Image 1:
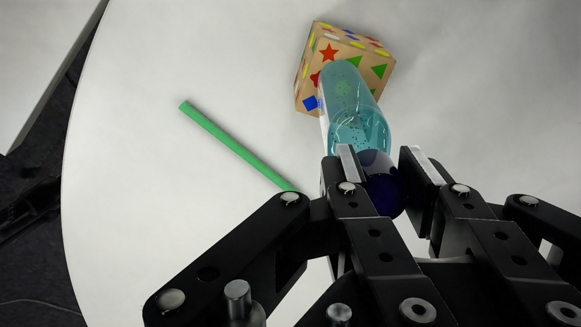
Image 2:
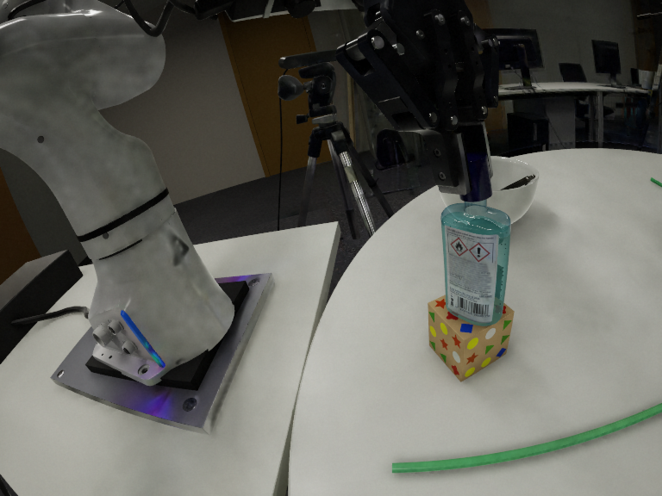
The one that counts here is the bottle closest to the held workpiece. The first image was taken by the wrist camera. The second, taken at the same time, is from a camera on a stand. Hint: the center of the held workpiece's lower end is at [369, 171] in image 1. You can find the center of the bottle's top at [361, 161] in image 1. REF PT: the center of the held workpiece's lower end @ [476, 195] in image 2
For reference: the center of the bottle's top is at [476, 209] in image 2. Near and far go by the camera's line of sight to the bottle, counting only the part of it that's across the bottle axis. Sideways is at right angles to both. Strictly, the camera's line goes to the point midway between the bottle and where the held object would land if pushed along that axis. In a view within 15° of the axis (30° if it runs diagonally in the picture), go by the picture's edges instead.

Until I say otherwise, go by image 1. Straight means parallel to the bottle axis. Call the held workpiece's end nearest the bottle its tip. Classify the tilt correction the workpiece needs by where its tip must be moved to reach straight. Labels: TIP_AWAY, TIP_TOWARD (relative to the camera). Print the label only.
TIP_TOWARD
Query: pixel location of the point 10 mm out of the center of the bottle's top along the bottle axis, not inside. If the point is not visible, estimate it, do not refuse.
[365, 172]
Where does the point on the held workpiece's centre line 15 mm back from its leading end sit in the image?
[375, 186]
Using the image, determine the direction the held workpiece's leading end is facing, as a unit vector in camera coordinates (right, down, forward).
[0.04, -0.42, 0.91]
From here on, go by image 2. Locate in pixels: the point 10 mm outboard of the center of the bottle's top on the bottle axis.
[475, 195]
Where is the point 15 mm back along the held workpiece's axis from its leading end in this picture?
[472, 173]
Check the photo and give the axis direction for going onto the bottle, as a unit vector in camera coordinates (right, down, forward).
[0.23, 0.85, 0.48]
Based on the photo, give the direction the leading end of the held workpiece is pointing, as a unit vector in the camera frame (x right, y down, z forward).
[0.33, 0.86, 0.40]
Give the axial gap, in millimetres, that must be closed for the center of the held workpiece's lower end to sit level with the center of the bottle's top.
9.4 mm
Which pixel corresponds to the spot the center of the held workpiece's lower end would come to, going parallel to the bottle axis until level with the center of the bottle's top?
[476, 208]
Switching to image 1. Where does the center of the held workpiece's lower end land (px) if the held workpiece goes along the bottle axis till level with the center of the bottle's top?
[366, 160]
